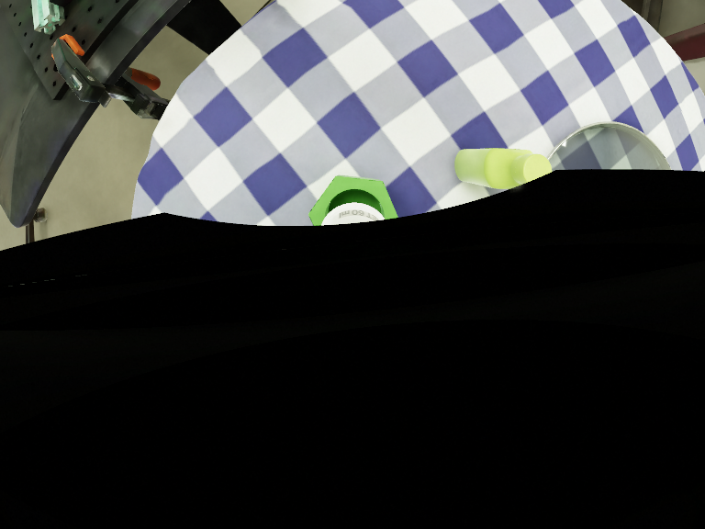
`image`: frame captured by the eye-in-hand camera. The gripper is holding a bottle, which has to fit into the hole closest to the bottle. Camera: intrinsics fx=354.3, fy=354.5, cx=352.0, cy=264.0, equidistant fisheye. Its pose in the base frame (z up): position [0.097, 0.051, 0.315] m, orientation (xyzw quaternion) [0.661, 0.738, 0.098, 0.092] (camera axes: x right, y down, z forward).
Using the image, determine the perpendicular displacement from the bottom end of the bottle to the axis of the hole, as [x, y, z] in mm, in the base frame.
[-4.8, -0.3, 0.0]
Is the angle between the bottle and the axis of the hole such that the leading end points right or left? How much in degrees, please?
Hard to tell from this view: probably between 5.0° left and 24.0° right. I'd look again from closer, or from another side.
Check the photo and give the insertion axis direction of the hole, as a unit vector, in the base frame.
[0.00, 0.00, -1.00]
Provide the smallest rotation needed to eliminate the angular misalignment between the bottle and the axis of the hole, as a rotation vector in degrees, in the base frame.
[2, -14, 0]
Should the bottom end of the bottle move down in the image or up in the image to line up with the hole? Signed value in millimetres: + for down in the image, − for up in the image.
-5
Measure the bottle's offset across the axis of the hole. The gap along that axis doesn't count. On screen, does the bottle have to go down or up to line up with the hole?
Up
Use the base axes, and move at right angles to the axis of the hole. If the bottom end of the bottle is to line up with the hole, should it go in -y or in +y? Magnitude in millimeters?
0 mm
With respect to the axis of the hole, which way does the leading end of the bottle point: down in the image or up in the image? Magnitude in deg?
Hard to tell from this view: probably between 23.0° up and 5.0° down. I'd look again from closer, or from another side.
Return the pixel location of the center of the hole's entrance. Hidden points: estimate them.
[354, 219]
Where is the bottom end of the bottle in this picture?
[354, 235]
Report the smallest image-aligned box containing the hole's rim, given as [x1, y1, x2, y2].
[324, 189, 384, 248]
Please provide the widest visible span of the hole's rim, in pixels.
60 px
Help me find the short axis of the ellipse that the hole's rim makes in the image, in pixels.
59 px
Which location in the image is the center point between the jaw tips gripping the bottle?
[355, 260]
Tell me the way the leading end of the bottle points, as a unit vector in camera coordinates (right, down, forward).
[-0.01, -0.49, 0.87]
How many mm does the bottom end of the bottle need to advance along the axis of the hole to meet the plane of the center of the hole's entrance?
Hard to tell when looking along the axis: about 17 to 45 mm. A look from the side would settle it.
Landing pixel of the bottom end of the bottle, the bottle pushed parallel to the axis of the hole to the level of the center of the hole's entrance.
[354, 225]
